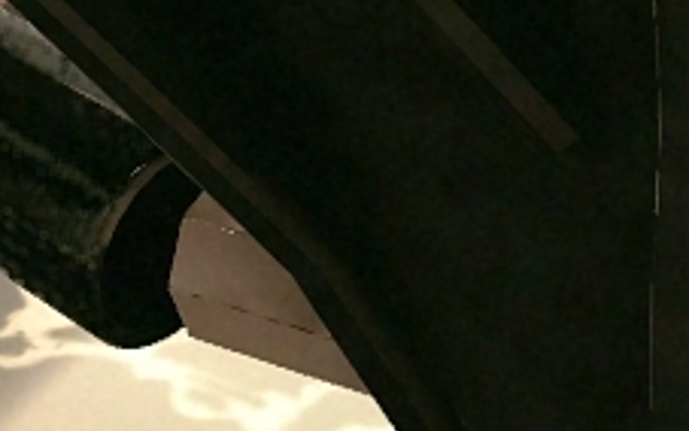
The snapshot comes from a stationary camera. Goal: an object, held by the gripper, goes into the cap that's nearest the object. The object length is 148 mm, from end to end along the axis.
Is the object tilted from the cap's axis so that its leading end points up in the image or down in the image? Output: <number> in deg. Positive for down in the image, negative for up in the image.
12
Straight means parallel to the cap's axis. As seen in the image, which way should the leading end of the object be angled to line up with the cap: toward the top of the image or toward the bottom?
top
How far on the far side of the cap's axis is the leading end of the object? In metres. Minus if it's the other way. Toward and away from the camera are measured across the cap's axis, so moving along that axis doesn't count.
-0.0009
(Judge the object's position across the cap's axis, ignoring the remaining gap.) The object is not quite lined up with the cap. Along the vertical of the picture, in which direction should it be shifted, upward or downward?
Downward
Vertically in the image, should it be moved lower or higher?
Lower
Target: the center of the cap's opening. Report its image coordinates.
[173, 242]
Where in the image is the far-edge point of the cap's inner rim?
[222, 271]
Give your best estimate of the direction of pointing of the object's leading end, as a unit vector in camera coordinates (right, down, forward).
[-0.73, -0.25, 0.64]
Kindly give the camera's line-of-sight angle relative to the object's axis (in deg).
54
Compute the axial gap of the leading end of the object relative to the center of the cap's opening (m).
0.0050
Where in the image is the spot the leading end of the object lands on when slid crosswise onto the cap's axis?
[223, 273]
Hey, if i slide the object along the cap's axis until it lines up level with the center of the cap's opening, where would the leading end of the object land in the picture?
[177, 222]
